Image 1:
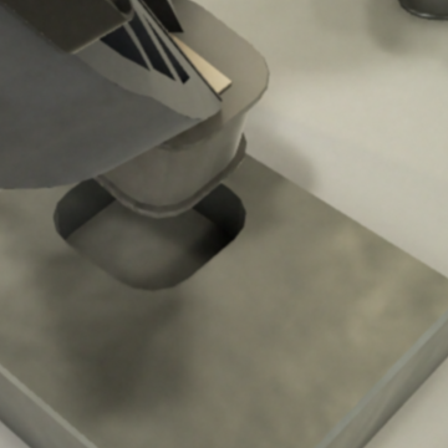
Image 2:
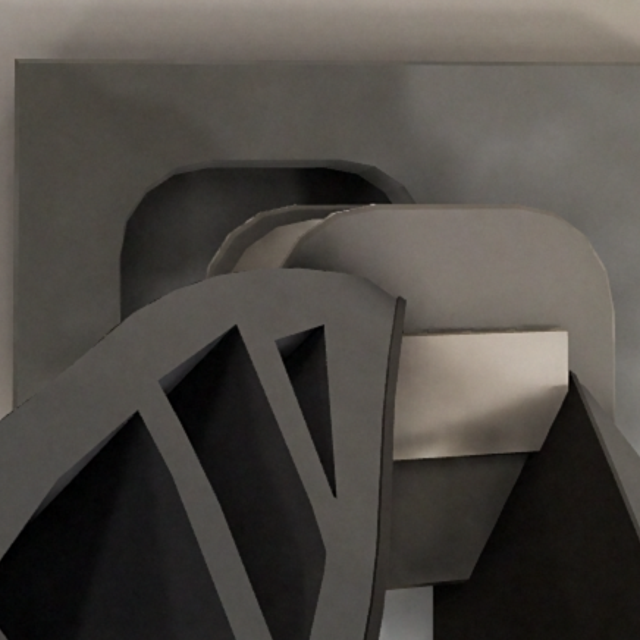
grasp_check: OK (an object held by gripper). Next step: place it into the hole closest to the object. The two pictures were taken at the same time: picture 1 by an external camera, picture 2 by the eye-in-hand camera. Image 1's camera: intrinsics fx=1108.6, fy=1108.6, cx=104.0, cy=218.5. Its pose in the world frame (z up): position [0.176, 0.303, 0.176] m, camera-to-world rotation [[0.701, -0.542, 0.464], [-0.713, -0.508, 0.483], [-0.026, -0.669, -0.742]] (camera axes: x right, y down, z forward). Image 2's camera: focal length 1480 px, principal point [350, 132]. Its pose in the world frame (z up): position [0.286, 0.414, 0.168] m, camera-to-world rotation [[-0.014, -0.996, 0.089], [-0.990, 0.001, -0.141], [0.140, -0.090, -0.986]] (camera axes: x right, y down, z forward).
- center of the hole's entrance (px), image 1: [149, 214]
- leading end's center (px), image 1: [154, 141]
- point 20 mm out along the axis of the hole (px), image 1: [149, 139]
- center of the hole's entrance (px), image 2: [278, 316]
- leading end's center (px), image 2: [356, 365]
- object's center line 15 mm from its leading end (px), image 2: [424, 385]
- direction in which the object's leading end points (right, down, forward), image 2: [-0.33, 0.05, 0.94]
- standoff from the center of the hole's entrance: 24.6 mm
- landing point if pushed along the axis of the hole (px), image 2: [320, 349]
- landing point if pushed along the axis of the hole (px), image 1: [153, 236]
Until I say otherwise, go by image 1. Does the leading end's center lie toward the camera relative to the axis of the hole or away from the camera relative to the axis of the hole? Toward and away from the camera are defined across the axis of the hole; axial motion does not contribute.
toward
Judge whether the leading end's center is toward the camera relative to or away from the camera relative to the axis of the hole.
toward
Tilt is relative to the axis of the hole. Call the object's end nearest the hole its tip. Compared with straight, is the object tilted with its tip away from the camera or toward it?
It's tilted with its tip away from the camera.
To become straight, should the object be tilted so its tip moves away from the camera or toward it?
It should be tilted so its tip moves toward the camera.
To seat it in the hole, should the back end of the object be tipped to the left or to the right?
left
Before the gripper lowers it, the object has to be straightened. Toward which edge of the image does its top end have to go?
Left
